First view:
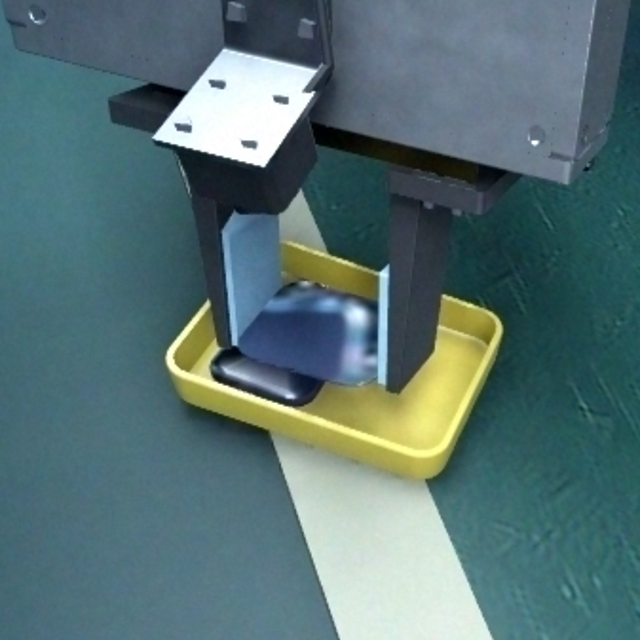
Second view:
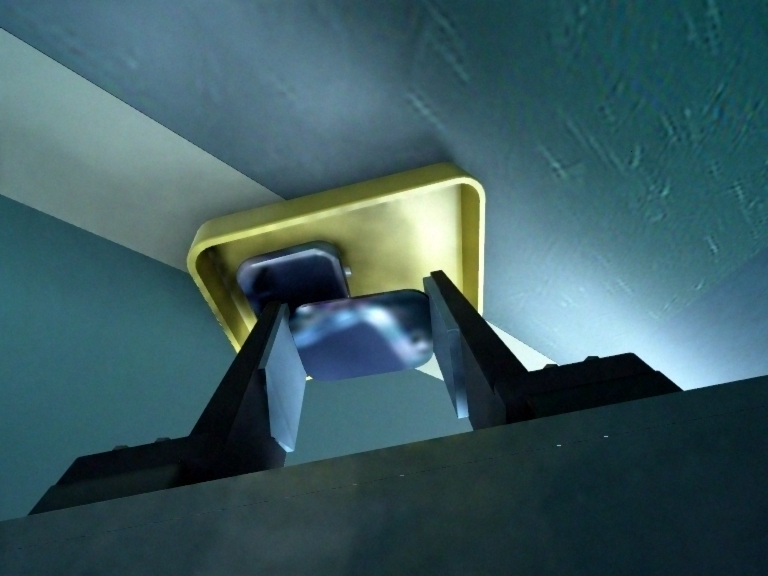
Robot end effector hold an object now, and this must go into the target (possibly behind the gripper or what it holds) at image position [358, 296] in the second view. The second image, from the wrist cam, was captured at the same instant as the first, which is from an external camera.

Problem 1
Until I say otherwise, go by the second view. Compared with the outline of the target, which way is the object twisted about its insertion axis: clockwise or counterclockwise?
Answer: It's twisted clockwise.
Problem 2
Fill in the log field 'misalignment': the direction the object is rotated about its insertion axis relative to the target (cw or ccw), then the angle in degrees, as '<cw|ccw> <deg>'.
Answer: cw 2
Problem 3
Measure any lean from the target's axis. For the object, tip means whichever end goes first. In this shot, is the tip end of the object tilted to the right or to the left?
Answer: It's tilted to the right.
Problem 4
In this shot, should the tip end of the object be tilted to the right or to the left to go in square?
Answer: It should be tilted to the left.
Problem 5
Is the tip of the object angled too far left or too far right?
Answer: Too far right
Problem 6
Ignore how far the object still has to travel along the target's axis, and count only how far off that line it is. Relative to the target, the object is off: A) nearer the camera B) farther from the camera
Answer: B
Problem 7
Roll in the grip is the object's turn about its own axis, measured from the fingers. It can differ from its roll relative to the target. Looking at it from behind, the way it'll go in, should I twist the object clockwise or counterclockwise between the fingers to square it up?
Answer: counterclockwise
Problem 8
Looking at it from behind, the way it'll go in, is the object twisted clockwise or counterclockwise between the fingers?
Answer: clockwise
